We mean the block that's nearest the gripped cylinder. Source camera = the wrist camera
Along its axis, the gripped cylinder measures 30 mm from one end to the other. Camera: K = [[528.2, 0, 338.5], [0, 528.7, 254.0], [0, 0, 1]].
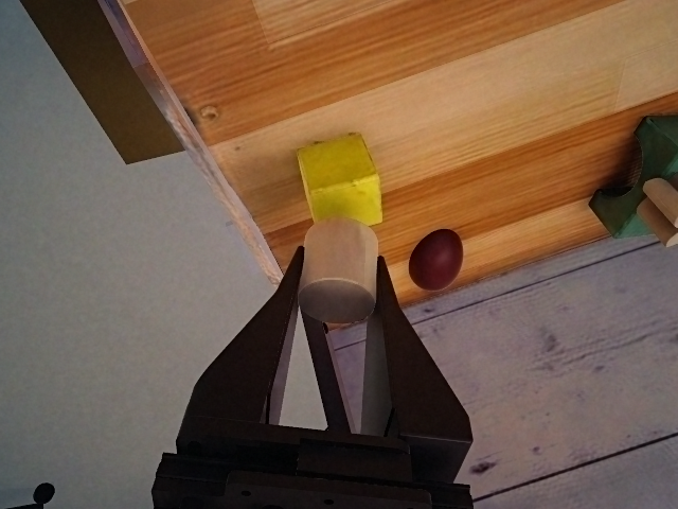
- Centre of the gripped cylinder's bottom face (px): (341, 241)
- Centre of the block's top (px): (348, 209)
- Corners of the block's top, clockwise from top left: (308, 195), (379, 176), (383, 222), (319, 240)
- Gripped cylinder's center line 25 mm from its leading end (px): (337, 292)
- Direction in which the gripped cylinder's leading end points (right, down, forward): [0.07, -0.76, 0.64]
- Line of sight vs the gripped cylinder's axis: 49 degrees
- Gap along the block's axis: 16.4 mm
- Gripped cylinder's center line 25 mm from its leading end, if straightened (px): (358, 290)
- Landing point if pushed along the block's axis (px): (332, 212)

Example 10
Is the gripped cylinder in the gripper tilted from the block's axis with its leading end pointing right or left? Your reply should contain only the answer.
Right

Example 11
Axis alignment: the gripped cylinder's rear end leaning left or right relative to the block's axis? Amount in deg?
Left, 17 degrees

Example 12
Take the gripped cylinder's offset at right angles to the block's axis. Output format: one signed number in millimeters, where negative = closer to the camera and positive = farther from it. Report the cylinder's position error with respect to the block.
-1.7

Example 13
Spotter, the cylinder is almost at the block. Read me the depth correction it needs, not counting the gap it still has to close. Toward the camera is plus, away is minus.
-1.7 mm
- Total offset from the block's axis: 6.9 mm
